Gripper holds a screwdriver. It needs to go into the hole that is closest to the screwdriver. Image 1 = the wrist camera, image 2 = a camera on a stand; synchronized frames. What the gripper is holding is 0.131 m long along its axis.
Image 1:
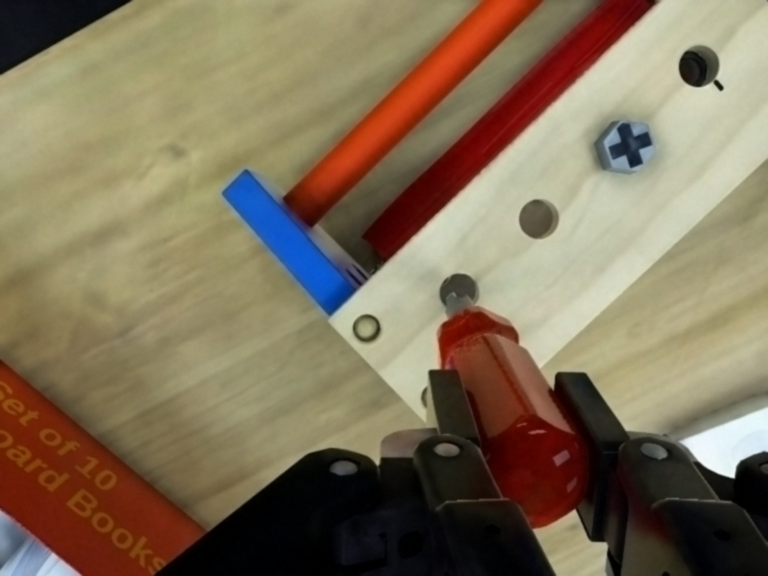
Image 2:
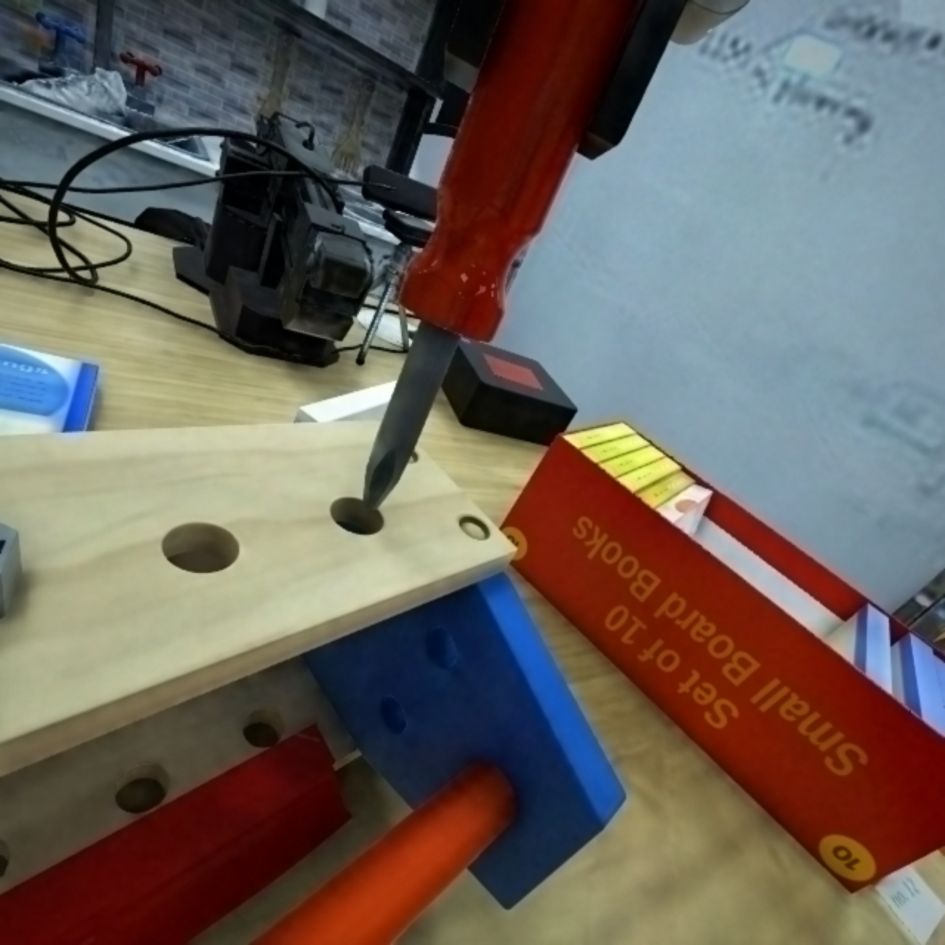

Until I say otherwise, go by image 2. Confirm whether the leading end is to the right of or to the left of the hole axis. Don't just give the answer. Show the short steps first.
Leading end at [369, 506], hole at [357, 515]
Gap along the axis ≈ 3.0 mm
Pushed straight in, it lands at [365, 515]
Its miss has a component of 7.7 px right
Scale that way ≈ 3.74 px/mm
Offset = 7.7 / 3.74 = 2.1 mm
Answer: right
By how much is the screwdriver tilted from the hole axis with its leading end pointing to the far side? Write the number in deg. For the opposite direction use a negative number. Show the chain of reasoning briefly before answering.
If it were straight, the screwdriver would be seen about 54° from end-on
It's seen about 62° from end-on
Its tail end leans 62 - 54 = 8° to the far side, so its leading end points to the near side
Answer: -8
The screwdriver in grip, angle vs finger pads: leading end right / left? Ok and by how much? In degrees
right, 1 deg
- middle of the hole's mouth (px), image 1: [459, 293]
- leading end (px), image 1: [454, 297]
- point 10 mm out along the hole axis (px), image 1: [462, 296]
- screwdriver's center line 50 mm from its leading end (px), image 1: [473, 342]
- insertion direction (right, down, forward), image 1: [0.00, -0.11, 0.99]
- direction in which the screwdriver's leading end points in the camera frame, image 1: [-0.02, -0.26, 0.96]
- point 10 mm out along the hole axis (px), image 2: [369, 487]
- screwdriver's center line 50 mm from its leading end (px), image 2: [439, 332]
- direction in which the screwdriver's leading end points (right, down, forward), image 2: [-0.40, 0.85, 0.34]
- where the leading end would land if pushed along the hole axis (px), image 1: [453, 296]
